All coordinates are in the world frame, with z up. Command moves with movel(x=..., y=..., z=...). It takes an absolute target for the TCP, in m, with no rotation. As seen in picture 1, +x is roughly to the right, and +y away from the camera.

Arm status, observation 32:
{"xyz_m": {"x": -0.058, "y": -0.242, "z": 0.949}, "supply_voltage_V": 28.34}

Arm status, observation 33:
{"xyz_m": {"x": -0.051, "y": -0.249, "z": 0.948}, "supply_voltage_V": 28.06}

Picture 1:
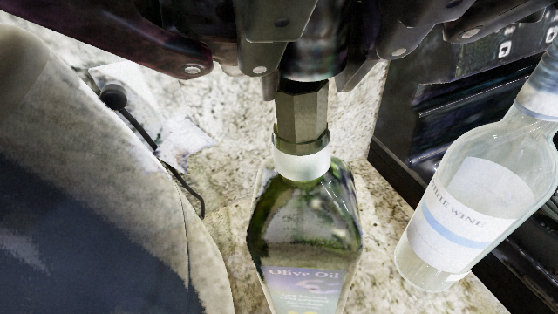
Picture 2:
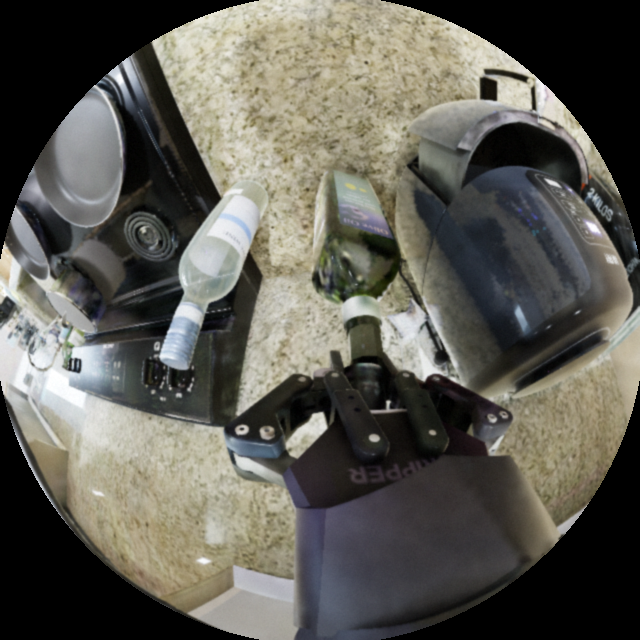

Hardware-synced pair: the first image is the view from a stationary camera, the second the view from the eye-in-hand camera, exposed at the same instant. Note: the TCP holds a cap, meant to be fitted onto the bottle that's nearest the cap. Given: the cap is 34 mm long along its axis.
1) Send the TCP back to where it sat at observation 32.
movel(x=-0.058, y=-0.242, z=0.949)
